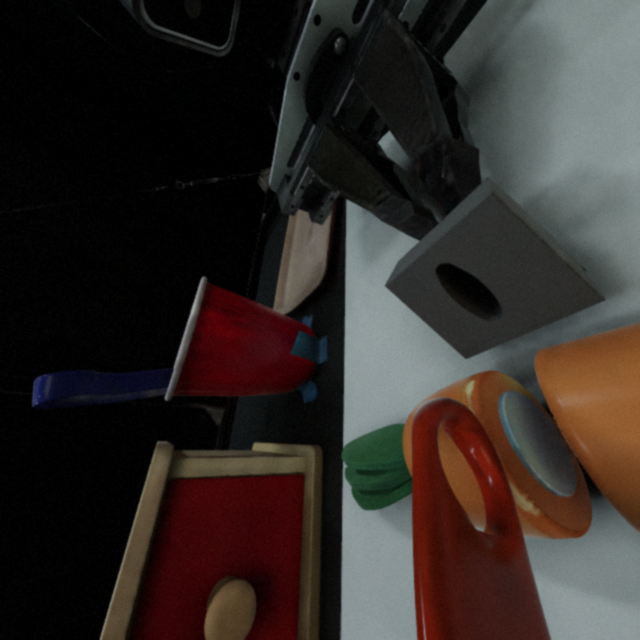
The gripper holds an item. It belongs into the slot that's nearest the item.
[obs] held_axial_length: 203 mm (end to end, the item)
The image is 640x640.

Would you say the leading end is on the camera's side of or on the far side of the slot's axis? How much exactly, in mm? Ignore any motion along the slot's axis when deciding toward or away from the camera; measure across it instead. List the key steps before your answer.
Leading end at [447, 405], slot at [468, 293]
Gap along the axis ≈ 33.4 mm
Pushed straight in, it lands at [455, 321]
Its miss has a component of 29.1 px away from the camera
Scale that way ≈ 2.78 px/mm
Offset = 29.1 / 2.78 = 10.5 mm
Answer: 10.5 mm to the far side
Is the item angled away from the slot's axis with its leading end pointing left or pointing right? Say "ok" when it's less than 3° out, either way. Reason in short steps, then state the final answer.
Leading end at [447, 405]
20 mm back along its center line: [470, 509]
If it were straight, that would be at [437, 500]
The difference has a component of 34.9 px right
At about 7.39 px/mm, that's 34.9 / 7.39 = 4.7 mm
Its rear end leans asin(4.7 / 20) = 14° that way, so its leading end points left
Answer: Left
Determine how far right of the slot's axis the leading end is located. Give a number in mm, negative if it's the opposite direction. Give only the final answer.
-2.8
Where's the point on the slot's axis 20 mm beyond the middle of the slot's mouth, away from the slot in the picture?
[466, 334]
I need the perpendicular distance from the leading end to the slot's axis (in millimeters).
10.8
